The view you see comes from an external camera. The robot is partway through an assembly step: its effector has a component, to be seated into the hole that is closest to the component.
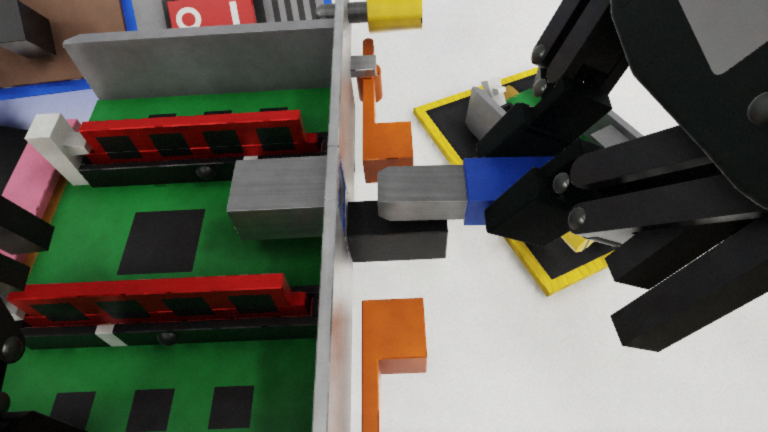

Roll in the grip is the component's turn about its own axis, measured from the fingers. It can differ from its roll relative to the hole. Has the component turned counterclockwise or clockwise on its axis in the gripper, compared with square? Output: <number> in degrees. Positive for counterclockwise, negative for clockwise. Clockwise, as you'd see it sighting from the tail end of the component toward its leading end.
-1
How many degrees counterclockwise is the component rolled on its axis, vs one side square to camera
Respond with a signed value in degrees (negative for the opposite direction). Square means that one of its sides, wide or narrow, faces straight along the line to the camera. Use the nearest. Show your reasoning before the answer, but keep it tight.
Across its leading end, its midline runs from (378, 211) to (378, 177)
Square to the camera, that would run from (378, 214) to (377, 173)
So it's rolled about 35° clockwise
Final answer: -35
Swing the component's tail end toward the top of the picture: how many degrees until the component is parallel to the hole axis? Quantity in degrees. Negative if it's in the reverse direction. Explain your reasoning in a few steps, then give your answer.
Leading end at (378, 194)
30 mm back along its center line: (490, 191)
If it were straight, that would be at (490, 188)
The difference has a component of 2.4 px toward the bottom of the picture
At about 3.74 px/mm, that's 2.4 / 3.74 = 0.6 mm
Its tail end leans asin(0.6 / 30) = 1° that way, so its leading end points toward the top of the picture
Final answer: 1
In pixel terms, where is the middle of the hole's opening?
(342, 195)
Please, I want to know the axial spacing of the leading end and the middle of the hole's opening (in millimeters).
9.4 mm
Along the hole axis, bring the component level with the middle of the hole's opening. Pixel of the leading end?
(343, 195)
